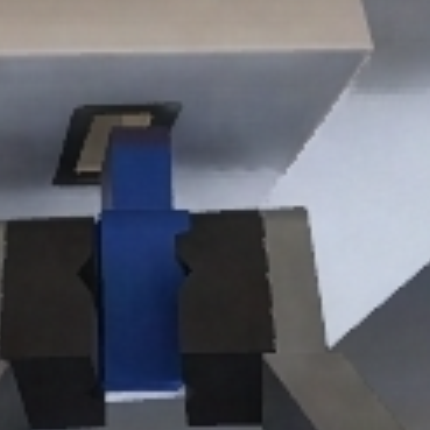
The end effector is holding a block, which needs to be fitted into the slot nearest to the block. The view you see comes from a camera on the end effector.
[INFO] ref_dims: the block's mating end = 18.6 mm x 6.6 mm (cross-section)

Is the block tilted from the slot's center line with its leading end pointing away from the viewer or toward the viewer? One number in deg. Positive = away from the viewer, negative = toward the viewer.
-5
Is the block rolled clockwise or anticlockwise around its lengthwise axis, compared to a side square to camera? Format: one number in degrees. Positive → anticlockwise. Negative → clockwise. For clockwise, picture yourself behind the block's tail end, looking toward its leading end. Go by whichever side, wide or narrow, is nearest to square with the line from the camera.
-6
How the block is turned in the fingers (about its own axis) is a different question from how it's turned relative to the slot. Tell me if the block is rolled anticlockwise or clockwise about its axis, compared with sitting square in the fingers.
Clockwise
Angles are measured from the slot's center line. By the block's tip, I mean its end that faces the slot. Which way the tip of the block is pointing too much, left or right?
It points too much to the right.
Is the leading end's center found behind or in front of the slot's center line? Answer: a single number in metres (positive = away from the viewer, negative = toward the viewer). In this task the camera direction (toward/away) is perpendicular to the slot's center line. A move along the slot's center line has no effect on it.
-0.0021
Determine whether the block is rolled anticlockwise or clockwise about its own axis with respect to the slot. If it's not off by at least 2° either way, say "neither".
Anticlockwise
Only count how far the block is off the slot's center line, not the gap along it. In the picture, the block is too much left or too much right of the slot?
Too much right
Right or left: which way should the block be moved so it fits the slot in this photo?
left
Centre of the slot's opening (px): [112, 147]
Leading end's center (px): [132, 151]
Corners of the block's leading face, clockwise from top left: [111, 126], [169, 126], [152, 173], [99, 173]
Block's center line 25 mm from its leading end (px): [141, 377]
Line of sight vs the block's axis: 73°
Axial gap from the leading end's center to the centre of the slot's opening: 0.0016 m
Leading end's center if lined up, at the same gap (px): [114, 160]
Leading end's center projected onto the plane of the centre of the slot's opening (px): [131, 138]
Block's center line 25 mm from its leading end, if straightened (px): [158, 372]
